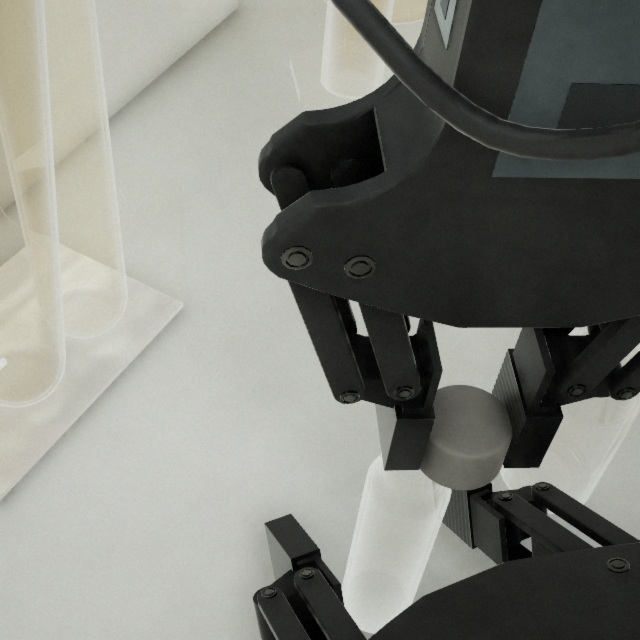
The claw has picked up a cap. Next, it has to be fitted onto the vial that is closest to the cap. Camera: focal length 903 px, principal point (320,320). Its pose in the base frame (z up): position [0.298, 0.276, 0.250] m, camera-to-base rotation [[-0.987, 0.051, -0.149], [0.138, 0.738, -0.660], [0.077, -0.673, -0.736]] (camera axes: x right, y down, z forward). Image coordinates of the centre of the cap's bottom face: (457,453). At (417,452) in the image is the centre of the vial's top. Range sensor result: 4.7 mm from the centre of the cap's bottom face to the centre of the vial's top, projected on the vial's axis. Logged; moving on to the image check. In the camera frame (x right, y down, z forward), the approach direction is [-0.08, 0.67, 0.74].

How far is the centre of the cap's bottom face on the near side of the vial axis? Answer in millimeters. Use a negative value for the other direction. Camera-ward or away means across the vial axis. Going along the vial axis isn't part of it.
0.4

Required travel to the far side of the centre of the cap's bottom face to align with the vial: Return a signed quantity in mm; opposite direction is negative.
0.4

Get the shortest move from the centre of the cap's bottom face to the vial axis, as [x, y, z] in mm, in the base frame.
[7.3, -4.1, 0.0]

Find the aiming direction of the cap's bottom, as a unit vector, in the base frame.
[0.01, 0.05, -1.00]

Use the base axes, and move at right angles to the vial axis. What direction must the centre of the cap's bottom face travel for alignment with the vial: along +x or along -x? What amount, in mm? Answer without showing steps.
7.3 mm +x

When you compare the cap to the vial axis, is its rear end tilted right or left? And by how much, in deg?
1° left

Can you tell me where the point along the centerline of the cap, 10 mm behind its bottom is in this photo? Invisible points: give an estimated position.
(465,425)

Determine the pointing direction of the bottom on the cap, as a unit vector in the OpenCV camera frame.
[-0.08, 0.71, 0.70]

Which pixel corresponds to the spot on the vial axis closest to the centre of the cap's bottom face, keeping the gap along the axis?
(421,440)

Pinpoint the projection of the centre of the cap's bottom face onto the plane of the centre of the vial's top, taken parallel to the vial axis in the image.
(453,465)
